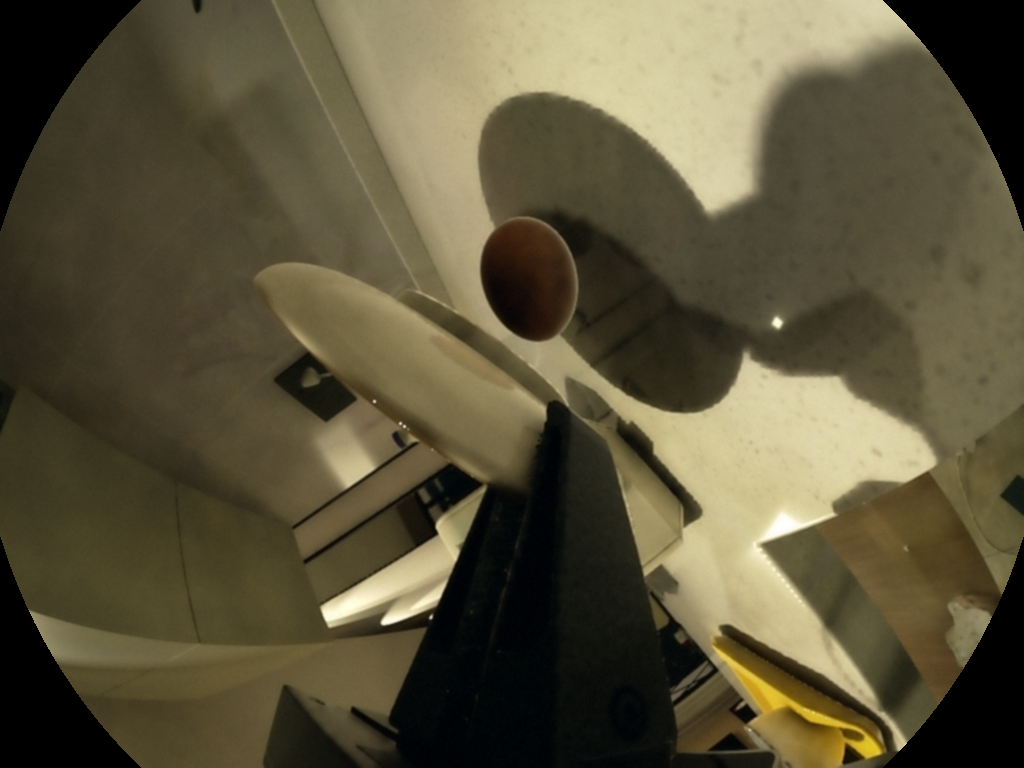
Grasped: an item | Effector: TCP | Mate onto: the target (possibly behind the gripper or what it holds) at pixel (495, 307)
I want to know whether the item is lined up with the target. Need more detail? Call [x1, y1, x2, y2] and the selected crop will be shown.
[300, 180, 640, 520]
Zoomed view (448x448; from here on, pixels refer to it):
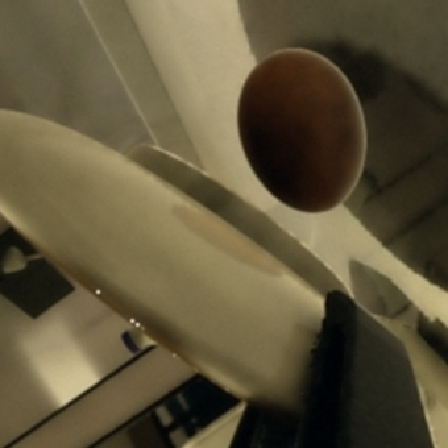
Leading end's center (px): (245, 229)
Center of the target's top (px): (257, 167)
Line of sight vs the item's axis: 82 degrees
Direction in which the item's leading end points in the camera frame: [0.58, -0.81, 0.12]
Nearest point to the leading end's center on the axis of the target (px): (219, 191)
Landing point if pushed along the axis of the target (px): (282, 204)
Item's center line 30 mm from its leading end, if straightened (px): (168, 281)

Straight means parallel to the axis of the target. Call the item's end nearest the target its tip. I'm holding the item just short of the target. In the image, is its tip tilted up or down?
Up

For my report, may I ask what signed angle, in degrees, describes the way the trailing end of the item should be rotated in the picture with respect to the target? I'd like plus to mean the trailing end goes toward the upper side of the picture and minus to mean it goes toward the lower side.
+20°

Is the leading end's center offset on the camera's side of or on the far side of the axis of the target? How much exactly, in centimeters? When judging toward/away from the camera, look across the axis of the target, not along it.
Camera's side, 0.17 cm

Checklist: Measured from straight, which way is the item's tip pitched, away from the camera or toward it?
The tip is pitched 2° away from the camera.

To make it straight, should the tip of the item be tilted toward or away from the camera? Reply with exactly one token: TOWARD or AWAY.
TOWARD
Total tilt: 20 degrees
